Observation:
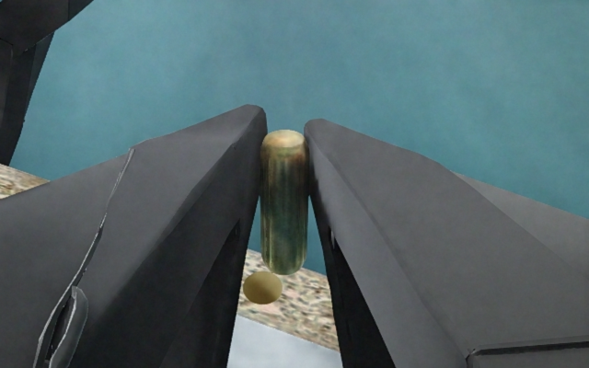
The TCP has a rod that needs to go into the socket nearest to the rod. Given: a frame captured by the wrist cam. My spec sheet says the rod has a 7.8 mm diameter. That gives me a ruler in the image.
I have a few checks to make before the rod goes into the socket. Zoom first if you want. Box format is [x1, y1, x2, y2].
[100, 28, 440, 368]
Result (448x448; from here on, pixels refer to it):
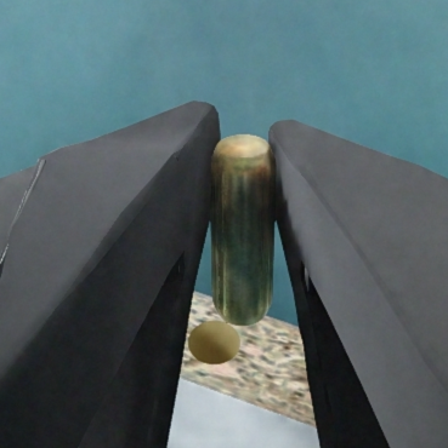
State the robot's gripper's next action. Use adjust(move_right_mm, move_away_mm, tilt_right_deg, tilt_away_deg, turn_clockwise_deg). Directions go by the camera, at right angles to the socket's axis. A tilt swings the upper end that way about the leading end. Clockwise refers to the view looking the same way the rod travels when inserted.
adjust(-3.9, 8.6, 1, -15, 0)
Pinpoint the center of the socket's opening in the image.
[214, 342]
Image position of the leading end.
[242, 312]
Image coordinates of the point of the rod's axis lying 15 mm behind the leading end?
[242, 215]
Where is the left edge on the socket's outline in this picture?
[187, 342]
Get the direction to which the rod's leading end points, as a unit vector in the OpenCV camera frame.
[-0.01, 0.85, 0.53]
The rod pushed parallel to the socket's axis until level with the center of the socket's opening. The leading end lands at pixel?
[239, 391]
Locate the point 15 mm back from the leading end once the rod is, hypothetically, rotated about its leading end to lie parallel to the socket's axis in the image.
[244, 237]
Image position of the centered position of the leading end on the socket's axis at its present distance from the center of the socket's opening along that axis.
[213, 261]
